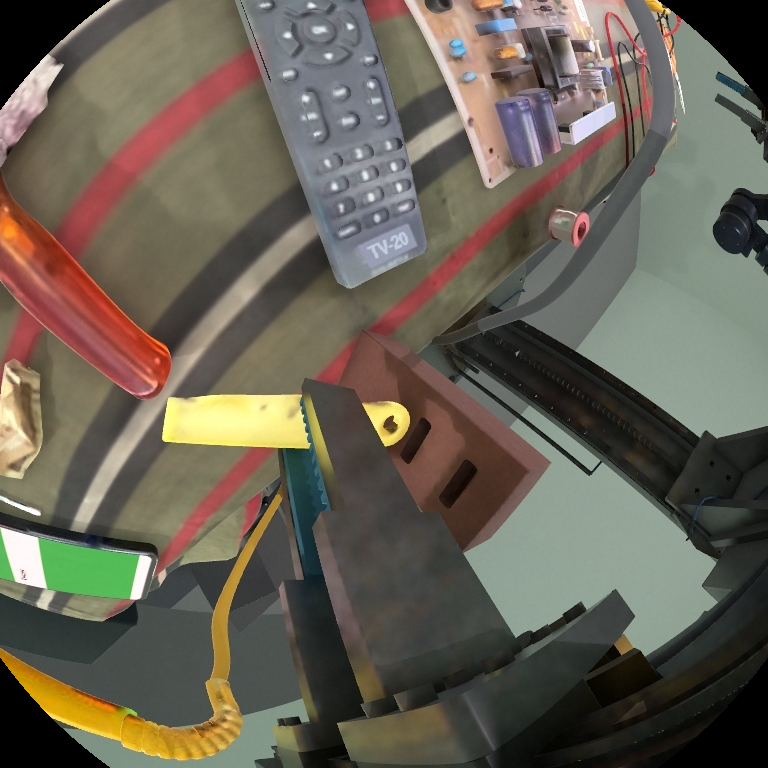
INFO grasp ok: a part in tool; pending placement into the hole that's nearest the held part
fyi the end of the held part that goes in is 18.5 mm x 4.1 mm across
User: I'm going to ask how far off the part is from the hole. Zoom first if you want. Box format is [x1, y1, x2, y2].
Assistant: [240, 270, 480, 510]
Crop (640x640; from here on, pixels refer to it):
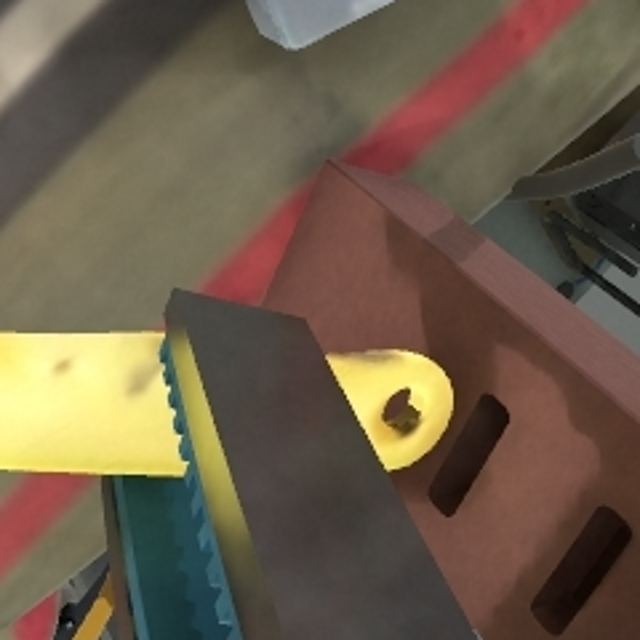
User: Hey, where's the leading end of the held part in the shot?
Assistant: (444, 413)
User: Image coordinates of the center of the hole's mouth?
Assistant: (467, 456)
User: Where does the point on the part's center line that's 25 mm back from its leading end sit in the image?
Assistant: (305, 412)
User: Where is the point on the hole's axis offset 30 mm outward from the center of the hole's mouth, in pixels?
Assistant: (314, 461)
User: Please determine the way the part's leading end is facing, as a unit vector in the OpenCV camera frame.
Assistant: [0.78, 0.08, 0.62]
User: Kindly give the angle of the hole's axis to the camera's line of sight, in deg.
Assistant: 41
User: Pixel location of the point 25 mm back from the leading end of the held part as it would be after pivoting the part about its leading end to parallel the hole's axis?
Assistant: (314, 410)
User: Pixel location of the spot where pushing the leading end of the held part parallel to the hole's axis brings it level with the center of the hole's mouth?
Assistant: (466, 414)
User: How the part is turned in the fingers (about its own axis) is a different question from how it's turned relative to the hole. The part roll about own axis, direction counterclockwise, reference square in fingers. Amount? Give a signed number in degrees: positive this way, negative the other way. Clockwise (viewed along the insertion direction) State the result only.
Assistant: 13
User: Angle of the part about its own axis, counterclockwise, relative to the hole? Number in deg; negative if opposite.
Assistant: 9
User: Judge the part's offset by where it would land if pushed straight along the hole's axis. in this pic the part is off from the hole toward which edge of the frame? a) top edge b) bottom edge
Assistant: a
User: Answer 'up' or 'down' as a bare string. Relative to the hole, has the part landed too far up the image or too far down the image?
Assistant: up
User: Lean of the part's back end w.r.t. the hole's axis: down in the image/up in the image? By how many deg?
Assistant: 1 deg down
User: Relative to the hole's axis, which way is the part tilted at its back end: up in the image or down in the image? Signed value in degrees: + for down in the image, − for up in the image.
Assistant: 1
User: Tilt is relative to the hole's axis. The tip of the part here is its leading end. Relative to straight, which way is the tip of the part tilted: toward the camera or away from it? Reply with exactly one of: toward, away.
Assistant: toward
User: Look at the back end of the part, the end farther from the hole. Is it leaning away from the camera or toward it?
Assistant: Away
